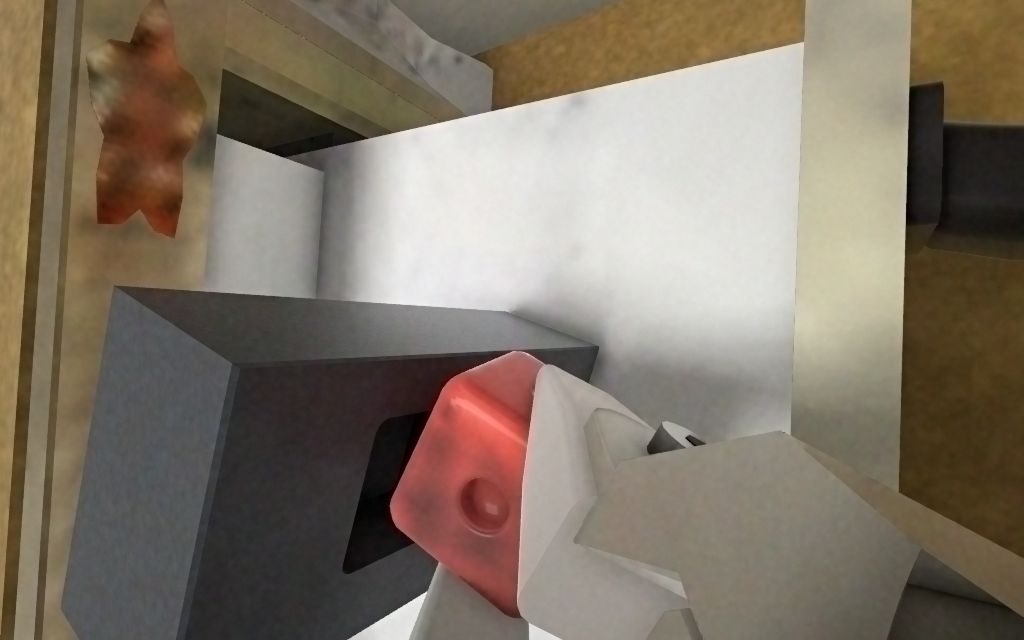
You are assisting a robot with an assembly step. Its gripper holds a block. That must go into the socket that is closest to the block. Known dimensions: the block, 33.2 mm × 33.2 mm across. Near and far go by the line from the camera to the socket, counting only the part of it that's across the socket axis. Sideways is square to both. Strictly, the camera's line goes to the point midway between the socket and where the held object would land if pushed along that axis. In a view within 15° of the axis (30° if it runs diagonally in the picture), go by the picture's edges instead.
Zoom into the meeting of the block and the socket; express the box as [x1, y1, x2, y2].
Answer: [170, 100, 710, 640]
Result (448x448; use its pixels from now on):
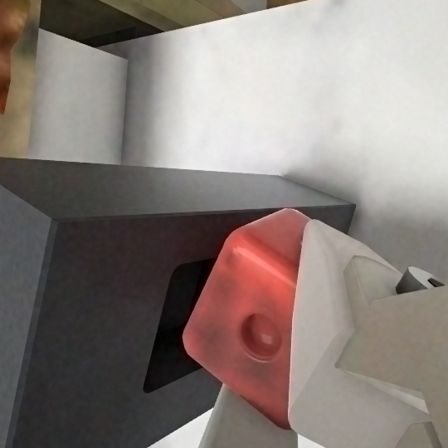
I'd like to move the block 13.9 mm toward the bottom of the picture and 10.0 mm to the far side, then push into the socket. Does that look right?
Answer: No. Swing the block's tail end 5.0 degrees toward the top of the picture and 16.5 degrees to the near side, pivoting on its leading end. Turn it 3.3 degrees clockwise, as seen from its tail end. Then make that move, and slide it straight in.
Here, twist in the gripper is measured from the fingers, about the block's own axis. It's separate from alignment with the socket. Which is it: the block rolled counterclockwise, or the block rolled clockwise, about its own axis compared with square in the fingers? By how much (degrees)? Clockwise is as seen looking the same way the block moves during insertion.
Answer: 6.6 degrees counterclockwise
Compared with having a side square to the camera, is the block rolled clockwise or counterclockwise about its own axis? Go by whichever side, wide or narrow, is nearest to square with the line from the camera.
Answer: counterclockwise
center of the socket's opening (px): (206, 315)
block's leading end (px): (235, 268)
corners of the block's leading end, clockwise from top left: (227, 227), (287, 203), (241, 296), (172, 346)
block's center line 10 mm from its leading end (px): (267, 290)
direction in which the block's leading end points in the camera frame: [-0.82, -0.50, 0.29]
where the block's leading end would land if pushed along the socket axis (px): (217, 257)
